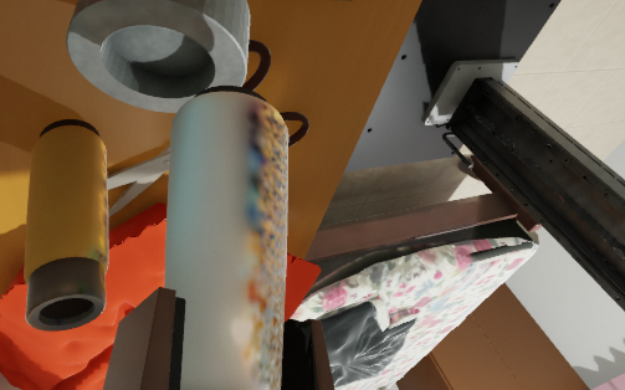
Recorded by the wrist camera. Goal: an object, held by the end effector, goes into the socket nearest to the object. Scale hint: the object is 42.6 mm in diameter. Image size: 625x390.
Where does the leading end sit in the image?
(230, 113)
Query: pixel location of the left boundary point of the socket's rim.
(100, 56)
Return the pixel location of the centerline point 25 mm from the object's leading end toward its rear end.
(228, 168)
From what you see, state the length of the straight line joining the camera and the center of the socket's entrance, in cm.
18.0 cm
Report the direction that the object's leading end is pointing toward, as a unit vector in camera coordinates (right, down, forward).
[0.00, -0.81, 0.59]
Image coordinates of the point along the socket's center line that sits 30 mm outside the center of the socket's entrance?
(146, 129)
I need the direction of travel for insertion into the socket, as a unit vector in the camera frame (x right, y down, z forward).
[0.04, -0.87, 0.49]
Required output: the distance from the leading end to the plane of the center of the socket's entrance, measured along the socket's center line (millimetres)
21.3
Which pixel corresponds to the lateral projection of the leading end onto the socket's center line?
(150, 110)
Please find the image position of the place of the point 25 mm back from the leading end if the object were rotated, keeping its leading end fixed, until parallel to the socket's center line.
(225, 172)
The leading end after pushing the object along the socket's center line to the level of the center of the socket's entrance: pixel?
(234, 68)
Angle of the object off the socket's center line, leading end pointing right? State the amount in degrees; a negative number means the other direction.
-1.2
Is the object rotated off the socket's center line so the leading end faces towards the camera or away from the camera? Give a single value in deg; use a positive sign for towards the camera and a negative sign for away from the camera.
-7.2
